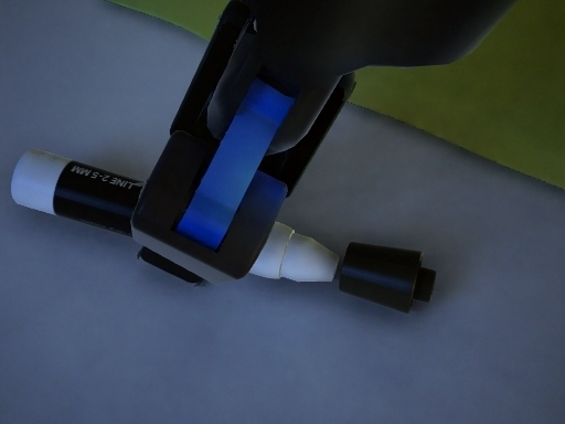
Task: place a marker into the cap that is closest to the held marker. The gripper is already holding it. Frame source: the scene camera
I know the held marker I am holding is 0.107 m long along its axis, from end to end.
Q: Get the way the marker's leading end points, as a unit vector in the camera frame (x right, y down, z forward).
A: [0.95, 0.28, -0.14]
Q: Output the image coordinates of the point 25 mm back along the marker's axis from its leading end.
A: (260, 246)
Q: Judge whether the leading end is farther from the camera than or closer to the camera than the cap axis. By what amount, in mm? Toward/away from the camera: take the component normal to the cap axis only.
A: Unclear from this view: probably between 4.0 mm closer and 9.0 mm farther. A closer look or another angle would help.
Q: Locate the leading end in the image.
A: (335, 268)
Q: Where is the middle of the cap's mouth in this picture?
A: (345, 266)
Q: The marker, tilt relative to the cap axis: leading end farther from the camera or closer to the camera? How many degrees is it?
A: 3° farther
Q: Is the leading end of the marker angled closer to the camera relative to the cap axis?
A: No
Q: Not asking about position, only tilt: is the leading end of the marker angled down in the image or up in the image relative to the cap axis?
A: Down
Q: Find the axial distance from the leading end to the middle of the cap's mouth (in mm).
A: 3.1
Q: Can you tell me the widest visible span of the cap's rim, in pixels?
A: 47
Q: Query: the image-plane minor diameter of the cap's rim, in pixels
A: 5
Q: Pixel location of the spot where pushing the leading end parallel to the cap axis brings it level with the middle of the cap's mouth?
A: (344, 271)
